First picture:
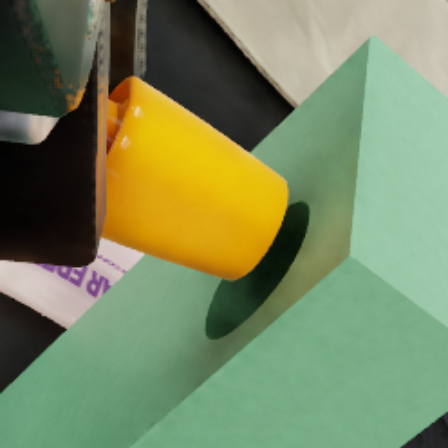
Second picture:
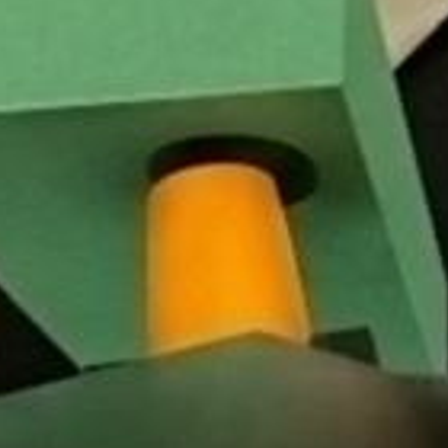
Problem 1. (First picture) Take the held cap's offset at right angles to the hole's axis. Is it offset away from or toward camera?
Toward
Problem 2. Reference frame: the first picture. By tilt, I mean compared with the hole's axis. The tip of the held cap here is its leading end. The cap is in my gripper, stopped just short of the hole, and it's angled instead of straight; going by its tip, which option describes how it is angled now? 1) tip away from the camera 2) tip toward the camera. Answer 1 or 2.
1
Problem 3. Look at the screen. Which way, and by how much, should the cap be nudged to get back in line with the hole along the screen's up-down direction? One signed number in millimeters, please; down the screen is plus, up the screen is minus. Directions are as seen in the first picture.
+4.1 mm
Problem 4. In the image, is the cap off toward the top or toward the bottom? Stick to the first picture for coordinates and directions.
Top
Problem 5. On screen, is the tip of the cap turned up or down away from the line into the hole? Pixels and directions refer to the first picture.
up
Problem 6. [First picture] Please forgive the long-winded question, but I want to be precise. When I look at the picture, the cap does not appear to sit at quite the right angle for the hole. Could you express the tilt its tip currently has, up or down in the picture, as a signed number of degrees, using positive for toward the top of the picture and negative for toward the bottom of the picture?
+8.0°
